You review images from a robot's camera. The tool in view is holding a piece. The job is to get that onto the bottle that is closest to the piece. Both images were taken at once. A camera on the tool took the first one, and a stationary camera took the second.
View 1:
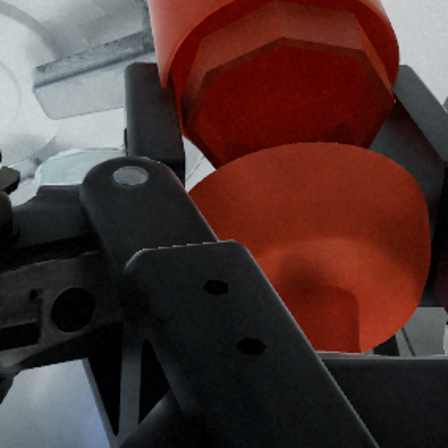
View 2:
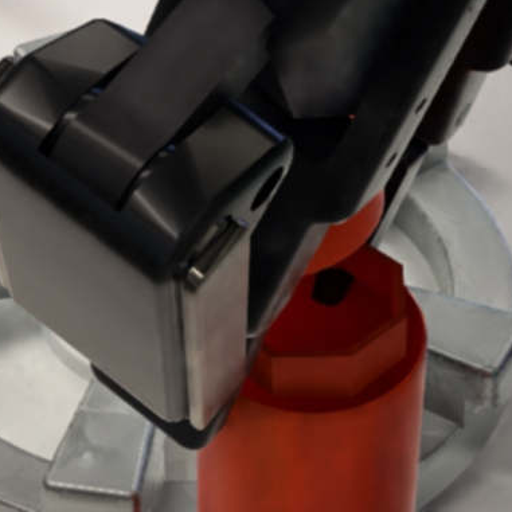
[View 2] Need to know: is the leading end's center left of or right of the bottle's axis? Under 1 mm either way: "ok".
left
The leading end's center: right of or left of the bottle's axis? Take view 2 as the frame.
left
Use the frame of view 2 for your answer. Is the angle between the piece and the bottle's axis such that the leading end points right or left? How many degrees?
0°
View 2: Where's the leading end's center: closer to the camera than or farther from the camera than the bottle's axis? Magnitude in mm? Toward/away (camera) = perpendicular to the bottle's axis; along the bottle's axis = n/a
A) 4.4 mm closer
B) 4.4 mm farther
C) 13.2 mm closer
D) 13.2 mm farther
B
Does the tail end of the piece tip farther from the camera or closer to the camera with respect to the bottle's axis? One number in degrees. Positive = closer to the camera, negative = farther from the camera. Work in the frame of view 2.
1
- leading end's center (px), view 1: [294, 231]
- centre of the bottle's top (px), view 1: [287, 116]
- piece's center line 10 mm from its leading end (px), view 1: [306, 290]
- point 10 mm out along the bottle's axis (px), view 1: [297, 168]
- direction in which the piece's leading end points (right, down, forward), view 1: [-0.01, -0.70, 0.71]
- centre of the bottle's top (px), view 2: [310, 291]
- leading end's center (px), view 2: [260, 199]
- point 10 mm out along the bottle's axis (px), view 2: [309, 240]
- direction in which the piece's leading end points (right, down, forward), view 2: [0.06, 0.75, 0.66]
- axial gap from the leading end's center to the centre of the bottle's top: 14.1 mm
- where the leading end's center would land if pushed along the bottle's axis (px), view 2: [262, 272]
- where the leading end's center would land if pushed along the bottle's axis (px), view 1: [280, 157]
